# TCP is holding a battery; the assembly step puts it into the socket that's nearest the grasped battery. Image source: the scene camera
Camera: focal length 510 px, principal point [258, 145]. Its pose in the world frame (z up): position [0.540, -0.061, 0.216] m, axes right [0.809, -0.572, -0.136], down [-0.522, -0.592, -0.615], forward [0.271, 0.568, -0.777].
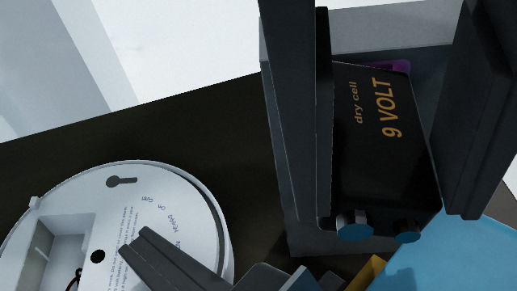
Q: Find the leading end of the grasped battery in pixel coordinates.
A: [356, 84]
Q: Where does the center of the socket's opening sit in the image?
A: [354, 89]
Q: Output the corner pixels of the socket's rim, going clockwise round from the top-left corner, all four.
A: [307, 71], [404, 62], [398, 106], [309, 113]
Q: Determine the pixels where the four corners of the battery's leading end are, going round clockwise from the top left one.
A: [322, 56], [410, 70], [386, 109], [305, 98]
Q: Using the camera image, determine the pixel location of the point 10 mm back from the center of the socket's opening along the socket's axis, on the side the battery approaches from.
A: [358, 115]
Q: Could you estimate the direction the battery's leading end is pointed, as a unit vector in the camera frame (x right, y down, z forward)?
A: [0.00, -0.79, 0.62]
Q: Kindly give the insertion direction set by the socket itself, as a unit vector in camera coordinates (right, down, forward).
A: [0.00, -0.78, 0.62]
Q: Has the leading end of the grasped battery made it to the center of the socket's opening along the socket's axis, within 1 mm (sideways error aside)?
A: Yes
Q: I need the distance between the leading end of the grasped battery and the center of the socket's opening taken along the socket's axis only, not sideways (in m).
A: 0.001
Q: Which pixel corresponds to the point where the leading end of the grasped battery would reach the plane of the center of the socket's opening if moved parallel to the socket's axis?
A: [356, 83]
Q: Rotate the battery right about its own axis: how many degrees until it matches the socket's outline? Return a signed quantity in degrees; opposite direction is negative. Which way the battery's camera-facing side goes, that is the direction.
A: -18
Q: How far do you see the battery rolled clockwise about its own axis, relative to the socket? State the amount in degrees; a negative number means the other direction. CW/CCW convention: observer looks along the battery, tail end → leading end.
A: 18
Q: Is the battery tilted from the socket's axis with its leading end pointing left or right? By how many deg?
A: 0 degrees
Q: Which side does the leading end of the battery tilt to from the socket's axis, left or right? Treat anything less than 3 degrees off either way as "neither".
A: neither
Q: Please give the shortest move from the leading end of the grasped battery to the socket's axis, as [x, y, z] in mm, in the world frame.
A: [-0.4, 0.3, -2.4]
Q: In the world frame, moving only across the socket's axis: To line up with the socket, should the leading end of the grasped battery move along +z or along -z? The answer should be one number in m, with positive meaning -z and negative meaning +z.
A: 0.002
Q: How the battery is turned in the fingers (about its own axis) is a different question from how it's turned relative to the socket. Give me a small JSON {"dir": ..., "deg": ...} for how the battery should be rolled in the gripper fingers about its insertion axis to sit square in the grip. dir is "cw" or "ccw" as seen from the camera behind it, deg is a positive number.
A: {"dir": "ccw", "deg": 17}
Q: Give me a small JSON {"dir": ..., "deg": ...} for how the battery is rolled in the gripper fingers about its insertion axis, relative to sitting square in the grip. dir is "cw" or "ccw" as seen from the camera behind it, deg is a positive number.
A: {"dir": "cw", "deg": 17}
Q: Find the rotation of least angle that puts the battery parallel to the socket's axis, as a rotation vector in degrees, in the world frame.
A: [0, 0, 0]
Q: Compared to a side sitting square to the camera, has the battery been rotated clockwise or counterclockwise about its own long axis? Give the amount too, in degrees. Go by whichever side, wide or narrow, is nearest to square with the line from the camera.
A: 26 degrees clockwise
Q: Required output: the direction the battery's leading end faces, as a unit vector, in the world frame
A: [0.58, 0.82, 0.00]
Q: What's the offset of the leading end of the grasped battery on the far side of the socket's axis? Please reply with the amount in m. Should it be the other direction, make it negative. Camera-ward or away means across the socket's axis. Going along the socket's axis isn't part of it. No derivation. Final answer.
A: -0.002
